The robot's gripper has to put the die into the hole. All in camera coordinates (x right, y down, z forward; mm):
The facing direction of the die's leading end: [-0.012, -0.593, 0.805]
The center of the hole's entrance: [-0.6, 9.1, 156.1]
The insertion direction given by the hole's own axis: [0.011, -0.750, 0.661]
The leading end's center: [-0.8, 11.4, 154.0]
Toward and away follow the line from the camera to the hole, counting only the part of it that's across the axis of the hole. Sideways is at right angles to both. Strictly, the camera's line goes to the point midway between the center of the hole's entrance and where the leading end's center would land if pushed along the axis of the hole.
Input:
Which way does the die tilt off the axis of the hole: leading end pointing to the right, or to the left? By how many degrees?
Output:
1.1° left
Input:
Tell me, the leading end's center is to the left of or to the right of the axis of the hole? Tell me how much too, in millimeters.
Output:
0 mm
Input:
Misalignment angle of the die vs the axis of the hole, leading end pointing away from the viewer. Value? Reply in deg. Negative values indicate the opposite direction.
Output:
12.3
